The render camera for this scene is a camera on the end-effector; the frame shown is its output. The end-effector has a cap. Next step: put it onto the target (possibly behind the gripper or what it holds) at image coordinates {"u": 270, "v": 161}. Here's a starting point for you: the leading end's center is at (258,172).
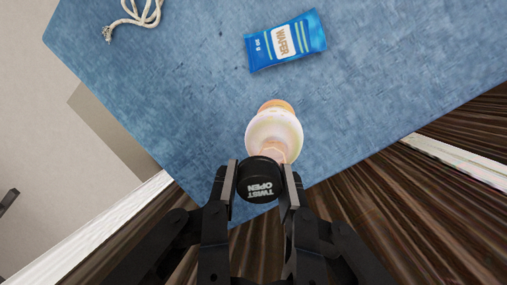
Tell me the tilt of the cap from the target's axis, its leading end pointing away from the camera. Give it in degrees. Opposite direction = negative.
-17
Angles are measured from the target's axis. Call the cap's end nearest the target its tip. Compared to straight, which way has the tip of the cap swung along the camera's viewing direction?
Toward the camera
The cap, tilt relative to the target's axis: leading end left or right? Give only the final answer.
left
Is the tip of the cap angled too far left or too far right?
Too far left
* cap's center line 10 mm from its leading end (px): (258,182)
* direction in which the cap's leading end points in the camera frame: [0.02, -0.60, 0.80]
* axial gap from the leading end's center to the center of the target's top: 25.2 mm
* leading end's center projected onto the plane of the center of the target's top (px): (262,158)
